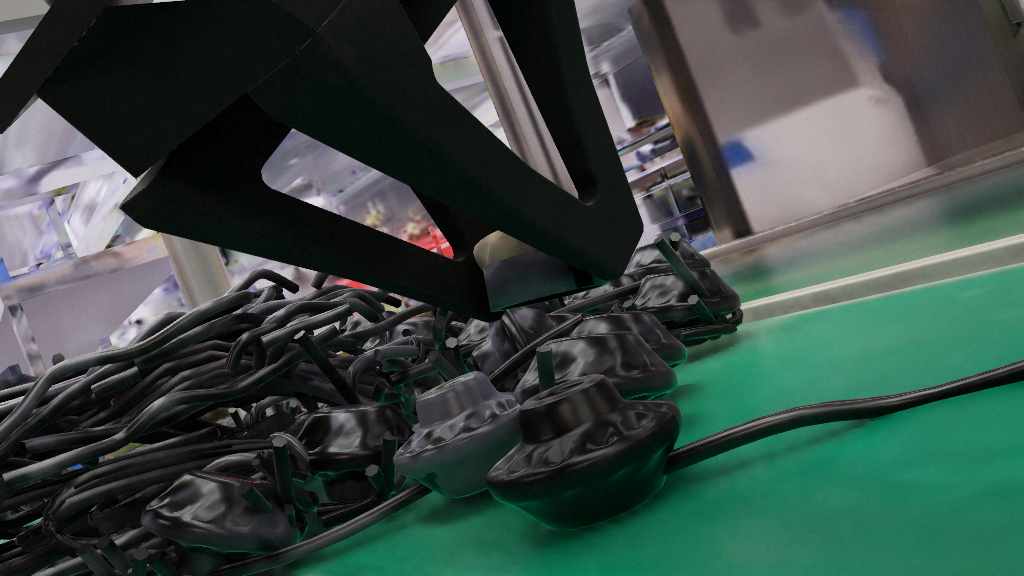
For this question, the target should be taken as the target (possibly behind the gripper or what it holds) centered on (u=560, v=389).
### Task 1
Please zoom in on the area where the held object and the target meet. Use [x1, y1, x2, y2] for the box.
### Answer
[430, 220, 650, 440]
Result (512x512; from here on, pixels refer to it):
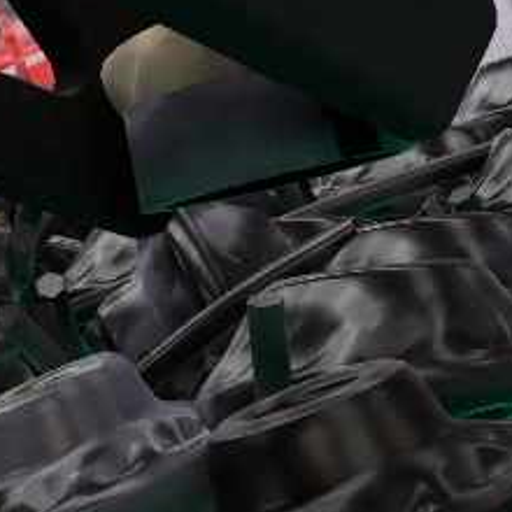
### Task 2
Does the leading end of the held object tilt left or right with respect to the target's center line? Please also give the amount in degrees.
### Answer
Left, 8°
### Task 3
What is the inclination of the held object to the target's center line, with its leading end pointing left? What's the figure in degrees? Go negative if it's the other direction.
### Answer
8
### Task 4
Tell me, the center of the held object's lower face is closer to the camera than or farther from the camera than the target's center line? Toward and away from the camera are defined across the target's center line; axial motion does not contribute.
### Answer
Farther
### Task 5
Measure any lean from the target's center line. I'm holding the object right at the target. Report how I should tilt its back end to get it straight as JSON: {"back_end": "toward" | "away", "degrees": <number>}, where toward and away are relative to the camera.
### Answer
{"back_end": "toward", "degrees": 5}
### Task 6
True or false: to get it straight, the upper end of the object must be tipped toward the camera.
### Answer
True
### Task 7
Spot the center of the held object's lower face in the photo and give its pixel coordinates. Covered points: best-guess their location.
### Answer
(279, 180)
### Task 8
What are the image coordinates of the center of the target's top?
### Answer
(303, 393)
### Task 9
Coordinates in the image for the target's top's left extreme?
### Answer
(201, 433)
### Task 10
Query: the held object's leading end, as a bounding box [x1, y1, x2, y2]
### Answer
[141, 146, 418, 214]
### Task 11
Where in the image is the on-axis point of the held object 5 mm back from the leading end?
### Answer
(266, 125)
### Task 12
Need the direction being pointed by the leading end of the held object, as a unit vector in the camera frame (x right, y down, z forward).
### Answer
[0.23, 0.97, -0.06]
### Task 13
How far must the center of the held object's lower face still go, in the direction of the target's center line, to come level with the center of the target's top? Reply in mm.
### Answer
17 mm
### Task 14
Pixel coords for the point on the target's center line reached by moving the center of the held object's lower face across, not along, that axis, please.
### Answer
(228, 204)
